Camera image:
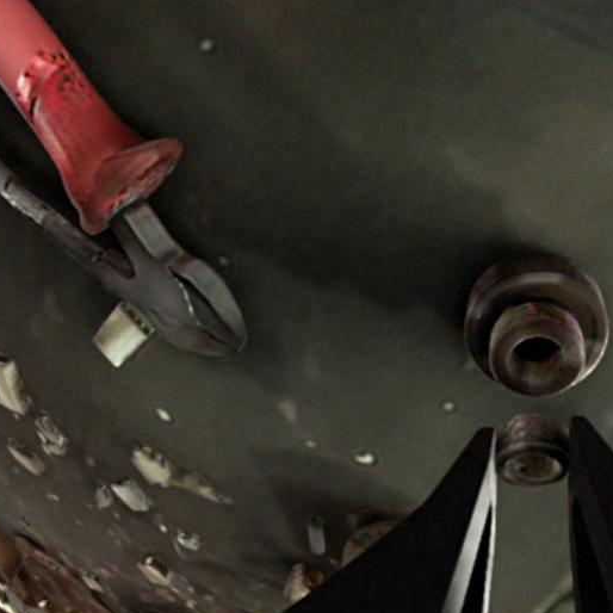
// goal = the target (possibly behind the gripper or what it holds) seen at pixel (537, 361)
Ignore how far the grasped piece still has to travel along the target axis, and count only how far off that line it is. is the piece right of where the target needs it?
no
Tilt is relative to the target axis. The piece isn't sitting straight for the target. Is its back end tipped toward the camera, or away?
Away
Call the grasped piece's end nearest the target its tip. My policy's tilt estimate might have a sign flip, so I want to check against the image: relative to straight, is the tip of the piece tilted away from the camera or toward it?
The tip is tilted toward the camera.
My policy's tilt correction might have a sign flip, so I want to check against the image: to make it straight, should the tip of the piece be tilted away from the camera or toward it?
The tip should be tilted away from the camera.
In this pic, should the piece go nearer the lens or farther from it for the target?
Nearer
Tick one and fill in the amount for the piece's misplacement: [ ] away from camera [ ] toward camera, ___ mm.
Away from camera, 17.5 mm
